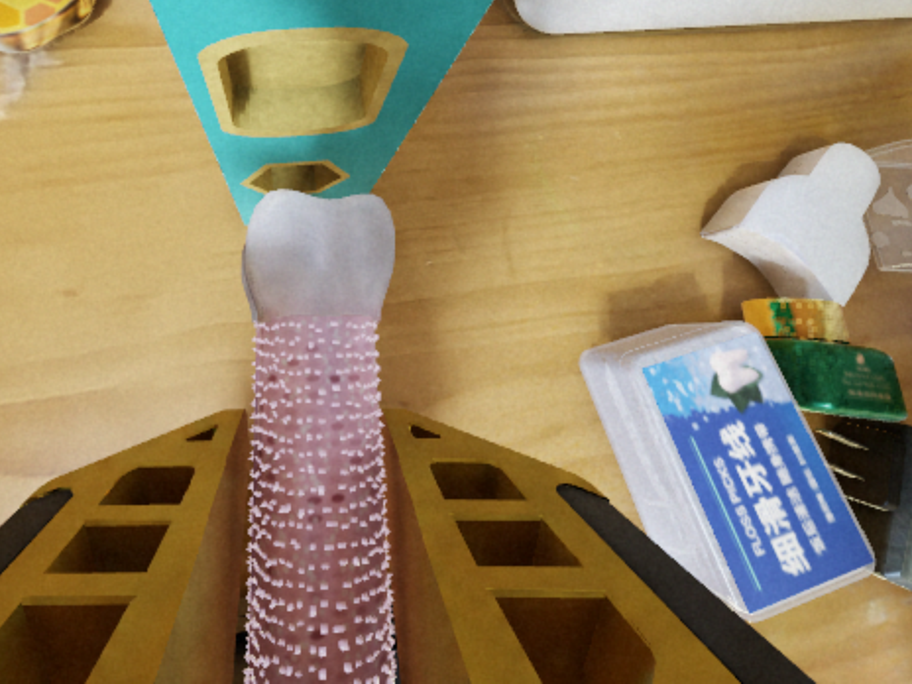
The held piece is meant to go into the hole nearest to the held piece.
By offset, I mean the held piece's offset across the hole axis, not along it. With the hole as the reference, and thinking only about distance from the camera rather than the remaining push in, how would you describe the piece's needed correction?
Closer to the camera

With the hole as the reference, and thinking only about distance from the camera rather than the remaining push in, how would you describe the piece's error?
Further from the camera than the target

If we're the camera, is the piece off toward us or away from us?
away from us

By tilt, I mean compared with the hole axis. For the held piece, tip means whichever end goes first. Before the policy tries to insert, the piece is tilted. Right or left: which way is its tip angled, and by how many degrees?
Right, 5 degrees

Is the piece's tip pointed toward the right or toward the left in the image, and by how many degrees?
Toward the right, 5°

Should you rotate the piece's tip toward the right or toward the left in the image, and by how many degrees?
Toward the left, 5°
